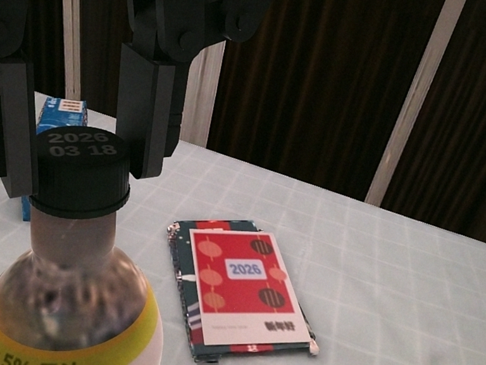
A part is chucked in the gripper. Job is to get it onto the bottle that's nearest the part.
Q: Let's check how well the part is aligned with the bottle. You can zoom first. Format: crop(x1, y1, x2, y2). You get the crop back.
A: crop(10, 100, 170, 260)
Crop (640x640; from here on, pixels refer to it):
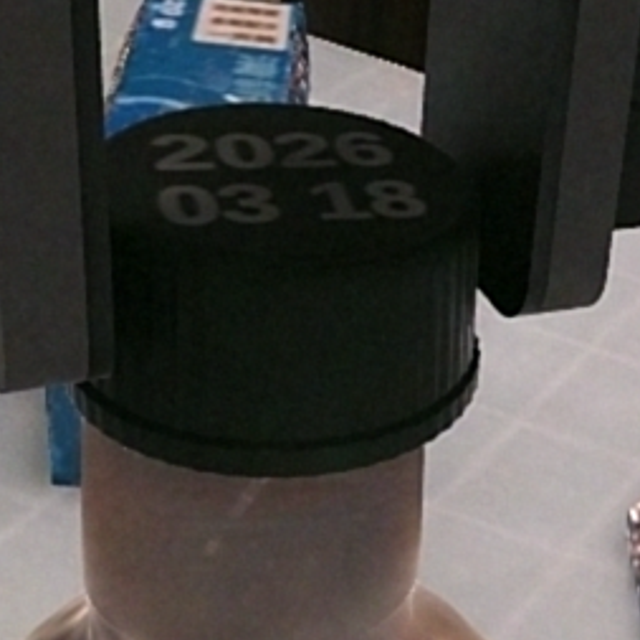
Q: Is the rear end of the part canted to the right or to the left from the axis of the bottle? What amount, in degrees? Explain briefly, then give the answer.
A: Leading end at [278, 367]
10 mm back along its center line: [281, 255]
If it were straight, that would be at [280, 255]
The difference has a component of 0.4 px to the right
At about 14.06 px/mm, that's 0.4 / 14.06 = 0.0 mm
Its rear end leans asin(0.0 / 10) = 0° that way
=> 0 degrees
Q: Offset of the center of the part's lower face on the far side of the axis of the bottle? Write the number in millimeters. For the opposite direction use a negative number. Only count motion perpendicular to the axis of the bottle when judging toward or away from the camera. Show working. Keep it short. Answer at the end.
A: Leading end at [278, 367], bottle at [259, 415]
Gap along the axis ≈ 2.4 mm
Pushed straight on, it lands at [277, 393]
Its miss has a component of 22.5 px further from the camera
Scale that way ≈ 7.08 px/mm
Offset = 22.5 / 7.08 = 3.2 mm
=> 3.2
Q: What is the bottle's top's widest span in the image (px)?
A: 341 px
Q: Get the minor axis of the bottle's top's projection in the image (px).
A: 180 px
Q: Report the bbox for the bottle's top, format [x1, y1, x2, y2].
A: [82, 331, 423, 512]
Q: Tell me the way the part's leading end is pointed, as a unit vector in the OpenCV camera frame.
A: [-0.20, 0.86, 0.47]
